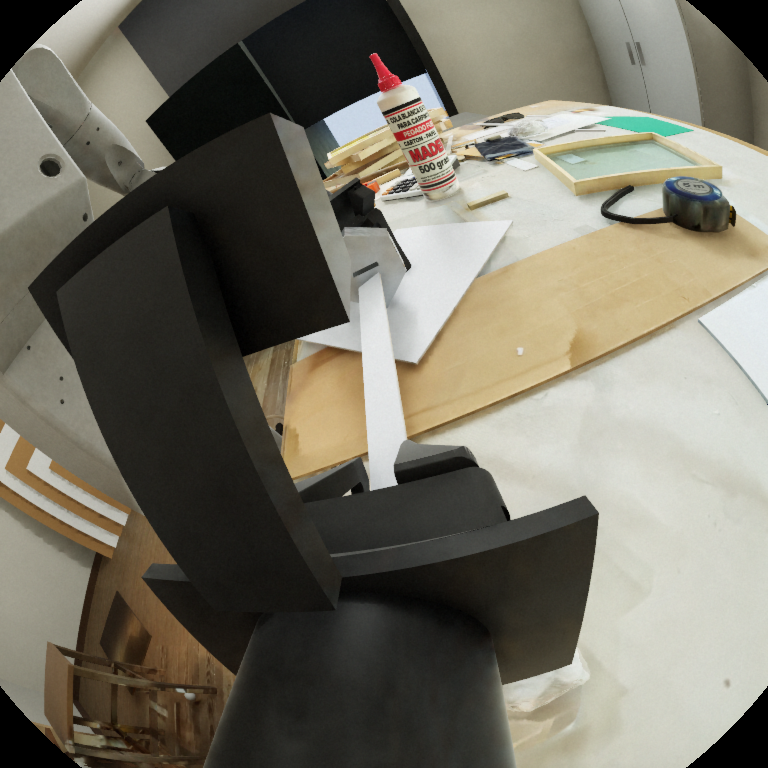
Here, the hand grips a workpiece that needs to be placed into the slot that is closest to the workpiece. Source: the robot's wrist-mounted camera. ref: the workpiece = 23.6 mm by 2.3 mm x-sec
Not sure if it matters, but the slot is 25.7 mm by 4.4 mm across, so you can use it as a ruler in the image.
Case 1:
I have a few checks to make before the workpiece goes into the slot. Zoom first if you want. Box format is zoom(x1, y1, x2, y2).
zoom(330, 250, 430, 350)
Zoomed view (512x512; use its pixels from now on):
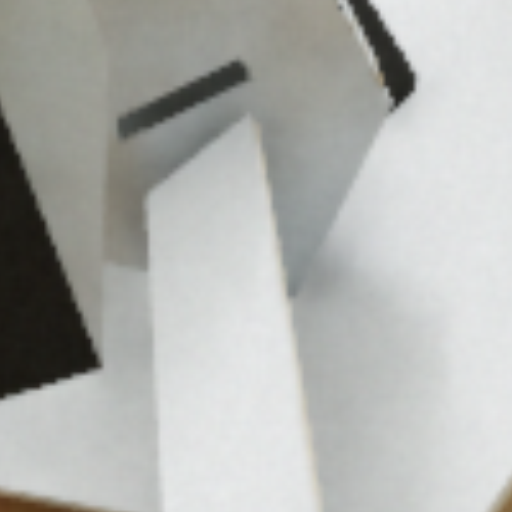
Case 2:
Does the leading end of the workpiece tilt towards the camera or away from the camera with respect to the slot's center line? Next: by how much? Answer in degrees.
Towards, 1 degree
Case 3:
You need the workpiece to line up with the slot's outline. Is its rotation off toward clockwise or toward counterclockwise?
It's off toward counterclockwise.
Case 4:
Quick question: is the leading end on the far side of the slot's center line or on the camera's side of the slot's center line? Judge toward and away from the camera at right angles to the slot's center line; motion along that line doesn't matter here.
Far side
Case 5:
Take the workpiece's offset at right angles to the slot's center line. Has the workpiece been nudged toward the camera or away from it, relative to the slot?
Away from it
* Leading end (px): (201, 159)
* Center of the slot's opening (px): (179, 100)
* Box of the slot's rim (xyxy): [106, 58, 252, 142]
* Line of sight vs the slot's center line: 26 degrees
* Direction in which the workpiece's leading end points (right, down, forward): [-0.09, -0.72, 0.69]
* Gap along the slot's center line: 0.0032 m
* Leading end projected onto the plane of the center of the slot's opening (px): (200, 151)
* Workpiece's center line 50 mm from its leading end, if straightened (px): (223, 313)
